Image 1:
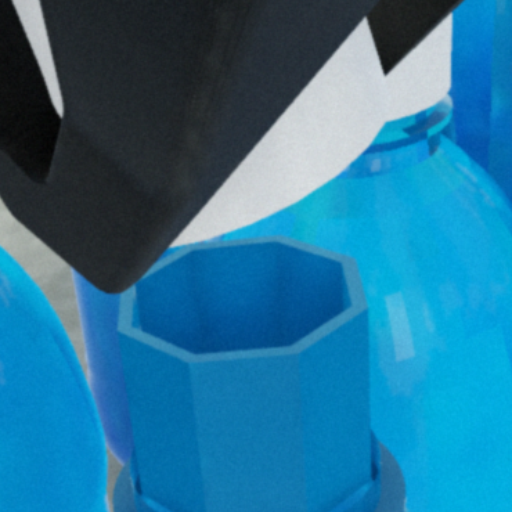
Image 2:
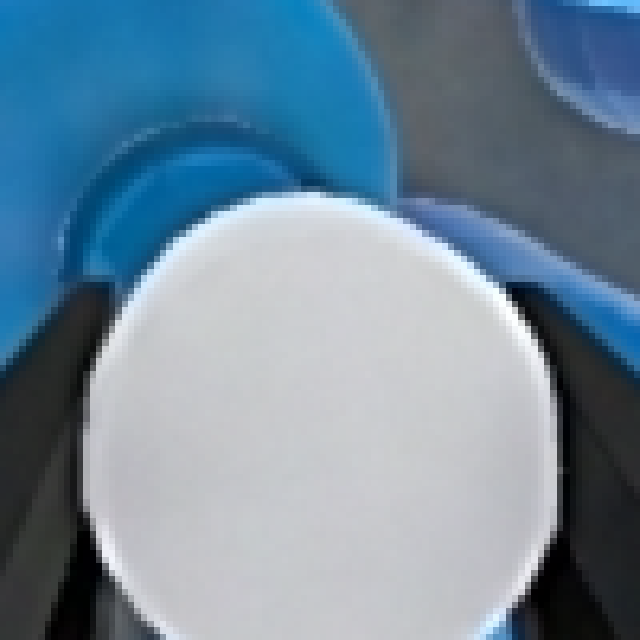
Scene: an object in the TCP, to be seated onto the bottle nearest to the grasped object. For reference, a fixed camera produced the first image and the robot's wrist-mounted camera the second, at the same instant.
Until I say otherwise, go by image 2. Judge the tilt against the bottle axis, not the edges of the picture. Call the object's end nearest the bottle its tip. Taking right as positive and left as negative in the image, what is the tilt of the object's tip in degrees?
12.6°
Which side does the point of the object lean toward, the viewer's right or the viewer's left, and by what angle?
The viewer's right, 12.6°
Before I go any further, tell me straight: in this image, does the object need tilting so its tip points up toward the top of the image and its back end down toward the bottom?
Yes
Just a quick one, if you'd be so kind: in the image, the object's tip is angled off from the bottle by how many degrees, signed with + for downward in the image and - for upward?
+8.4°
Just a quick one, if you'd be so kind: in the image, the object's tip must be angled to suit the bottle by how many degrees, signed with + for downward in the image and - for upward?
-8.4°
